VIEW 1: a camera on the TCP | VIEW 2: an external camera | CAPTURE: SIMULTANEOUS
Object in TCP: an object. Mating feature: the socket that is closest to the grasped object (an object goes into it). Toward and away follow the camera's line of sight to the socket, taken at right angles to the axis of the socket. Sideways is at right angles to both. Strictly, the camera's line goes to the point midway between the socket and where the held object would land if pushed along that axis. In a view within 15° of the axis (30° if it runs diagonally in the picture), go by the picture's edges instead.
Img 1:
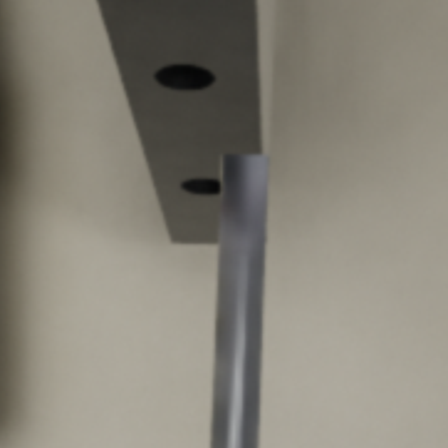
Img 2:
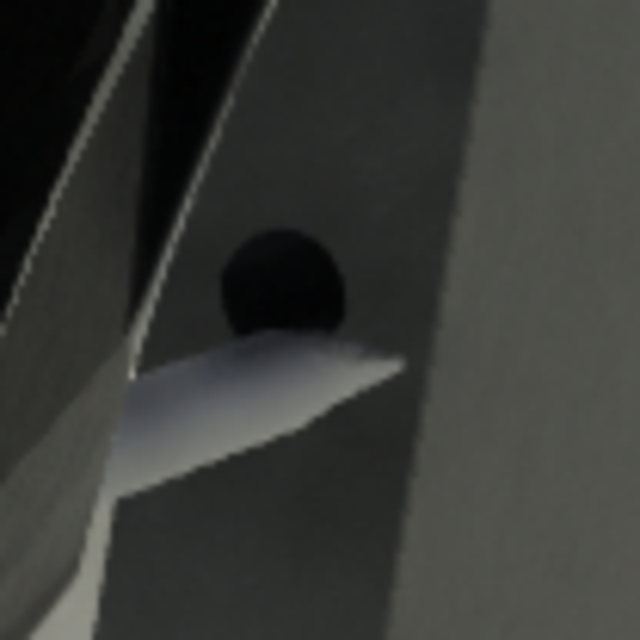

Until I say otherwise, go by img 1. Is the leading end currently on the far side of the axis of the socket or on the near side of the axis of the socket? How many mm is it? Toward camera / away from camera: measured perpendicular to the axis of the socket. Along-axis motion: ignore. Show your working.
Img 1: leading end at (245, 156), socket at (184, 77)
Img 2: leading end at (355, 351), socket at (283, 294)
Let g be the gap along the axis, d the offset away from img 1's camera, and s the offset to the right in img 1
s ≈ 6.9 mm
In img 1 it looks 7.8 mm out along the axis: 0.91 g + 0.4 d - 0.01 s = 7.8
In img 2 it looks 3.9 mm across the axis (down is positive): 0.79 d + 0.61 s = 3.9
Solving: g = 8.8 mm, d = -0.4 mm
So: near side, 0.4 mm

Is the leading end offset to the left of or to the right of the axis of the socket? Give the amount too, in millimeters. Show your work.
Leading end at (245, 156), socket at (184, 77)
Gap along the axis ≈ 8.8 mm
Pushed straight in, it lands at (248, 78)
Its miss has a component of 63.5 px right
Scale that way ≈ 9.17 px/mm
Offset = 63.5 / 9.17 = 6.9 mm
So: right, 6.9 mm

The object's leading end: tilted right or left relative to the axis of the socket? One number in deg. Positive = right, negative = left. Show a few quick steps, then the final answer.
Leading end at (245, 156)
20 mm back along its center line: (238, 338)
If it were straight, that would be at (237, 339)
The difference has a component of 0.6 px right
At about 9.51 px/mm, that's 0.6 / 9.51 = 0.1 mm
Its rear end leans asin(0.1 / 20) = 0° that way
So: 0

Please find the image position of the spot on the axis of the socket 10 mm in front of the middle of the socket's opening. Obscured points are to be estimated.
(180, 166)

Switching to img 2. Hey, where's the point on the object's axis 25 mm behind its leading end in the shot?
(188, 413)

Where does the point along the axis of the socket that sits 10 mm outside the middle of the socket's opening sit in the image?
(216, 322)

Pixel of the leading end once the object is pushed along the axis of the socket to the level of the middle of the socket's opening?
(411, 326)

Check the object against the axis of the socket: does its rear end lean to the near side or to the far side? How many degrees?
near side, 1°

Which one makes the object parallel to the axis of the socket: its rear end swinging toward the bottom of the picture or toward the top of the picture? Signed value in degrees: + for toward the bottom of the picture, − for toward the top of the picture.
+1
